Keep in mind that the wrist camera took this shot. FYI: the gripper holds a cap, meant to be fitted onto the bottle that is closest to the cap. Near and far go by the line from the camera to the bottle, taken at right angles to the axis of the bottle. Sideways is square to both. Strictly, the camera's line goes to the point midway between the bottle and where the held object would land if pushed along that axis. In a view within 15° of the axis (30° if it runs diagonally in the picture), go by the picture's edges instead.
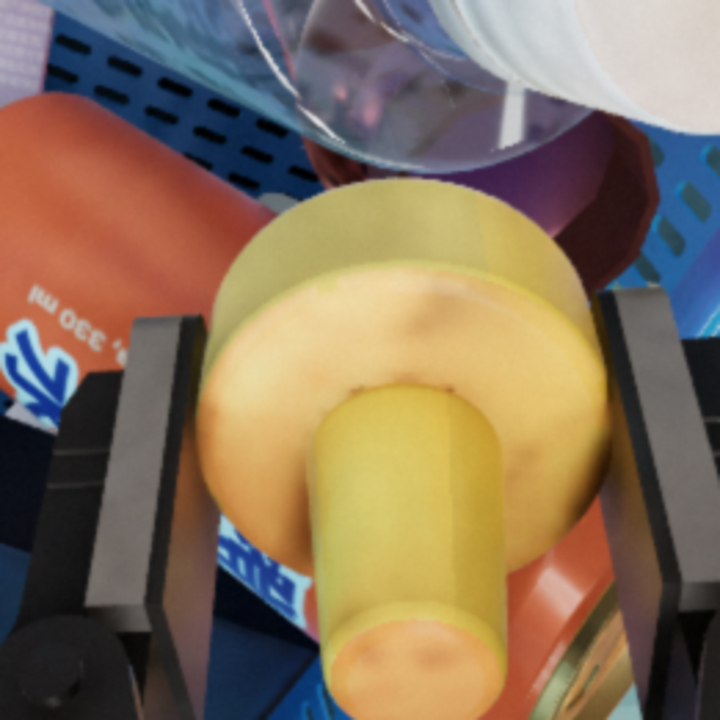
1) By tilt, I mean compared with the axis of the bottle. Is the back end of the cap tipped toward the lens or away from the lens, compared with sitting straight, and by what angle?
Toward the lens, 3°
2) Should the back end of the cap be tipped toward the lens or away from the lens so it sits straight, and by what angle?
Away from the lens, 3°
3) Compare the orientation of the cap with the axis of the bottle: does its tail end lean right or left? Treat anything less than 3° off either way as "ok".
left
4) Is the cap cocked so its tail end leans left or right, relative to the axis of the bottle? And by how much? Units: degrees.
6° left
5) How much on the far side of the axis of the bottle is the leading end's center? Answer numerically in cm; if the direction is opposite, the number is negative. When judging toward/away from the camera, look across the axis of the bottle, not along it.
-0.78
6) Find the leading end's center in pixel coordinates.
[398, 339]
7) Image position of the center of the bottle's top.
[523, 212]
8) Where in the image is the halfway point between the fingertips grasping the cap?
[401, 398]
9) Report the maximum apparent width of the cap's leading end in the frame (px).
376
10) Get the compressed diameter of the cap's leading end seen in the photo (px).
308
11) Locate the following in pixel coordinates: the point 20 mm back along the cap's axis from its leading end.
[404, 457]
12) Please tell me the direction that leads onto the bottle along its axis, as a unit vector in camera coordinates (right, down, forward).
[-0.08, -0.54, 0.84]
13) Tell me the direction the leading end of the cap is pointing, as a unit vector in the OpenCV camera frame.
[0.04, -0.53, 0.84]
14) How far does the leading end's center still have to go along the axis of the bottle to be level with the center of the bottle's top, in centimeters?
2.73 cm
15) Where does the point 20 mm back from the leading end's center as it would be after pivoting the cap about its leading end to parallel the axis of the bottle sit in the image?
[429, 458]
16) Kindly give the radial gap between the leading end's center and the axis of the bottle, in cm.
2.02
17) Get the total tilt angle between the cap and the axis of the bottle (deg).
7
